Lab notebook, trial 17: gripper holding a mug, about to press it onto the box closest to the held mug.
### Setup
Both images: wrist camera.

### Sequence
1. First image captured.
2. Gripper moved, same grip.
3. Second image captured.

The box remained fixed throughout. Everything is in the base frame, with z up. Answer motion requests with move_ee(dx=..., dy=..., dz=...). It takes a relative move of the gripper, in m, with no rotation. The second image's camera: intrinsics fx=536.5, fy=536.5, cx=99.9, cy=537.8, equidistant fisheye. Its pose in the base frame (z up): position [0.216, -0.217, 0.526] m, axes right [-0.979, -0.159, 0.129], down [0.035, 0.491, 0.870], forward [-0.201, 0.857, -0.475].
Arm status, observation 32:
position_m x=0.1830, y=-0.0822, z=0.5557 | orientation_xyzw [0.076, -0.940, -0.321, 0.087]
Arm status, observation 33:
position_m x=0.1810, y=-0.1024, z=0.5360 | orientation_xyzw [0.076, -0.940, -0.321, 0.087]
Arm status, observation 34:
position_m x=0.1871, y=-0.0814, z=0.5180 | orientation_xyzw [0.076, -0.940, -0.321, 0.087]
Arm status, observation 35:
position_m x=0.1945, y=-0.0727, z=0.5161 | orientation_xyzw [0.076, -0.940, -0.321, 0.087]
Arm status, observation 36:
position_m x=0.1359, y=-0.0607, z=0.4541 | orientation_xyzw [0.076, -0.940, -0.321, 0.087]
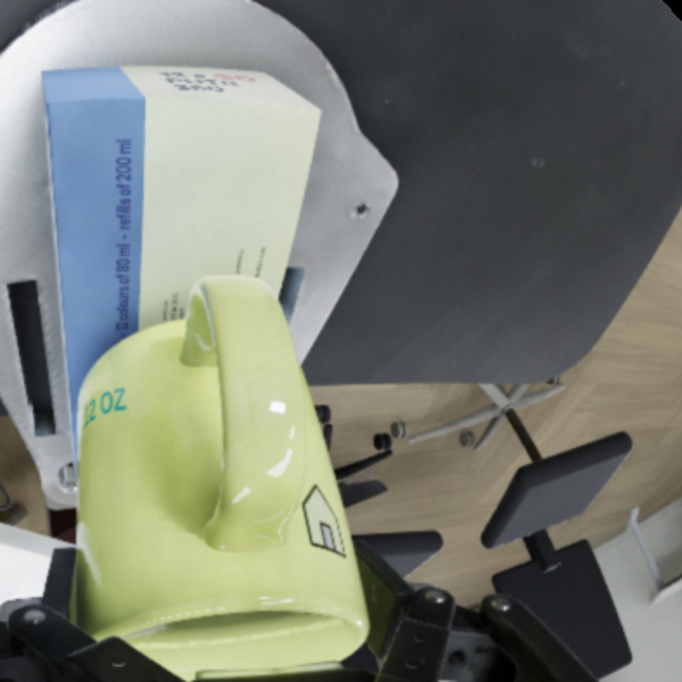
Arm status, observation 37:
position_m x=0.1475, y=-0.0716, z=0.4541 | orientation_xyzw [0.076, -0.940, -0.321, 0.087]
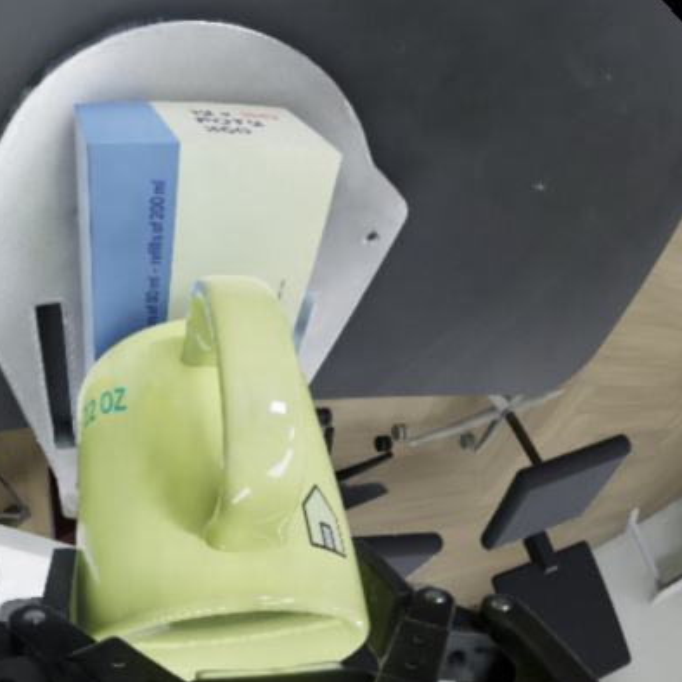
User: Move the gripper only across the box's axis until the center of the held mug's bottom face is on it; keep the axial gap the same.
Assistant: move_ee(dx=-0.0011, dy=0.0035, dz=0.0000)
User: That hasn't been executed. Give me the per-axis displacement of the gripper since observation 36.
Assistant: x=0.0116, y=-0.0109, z=0.0000
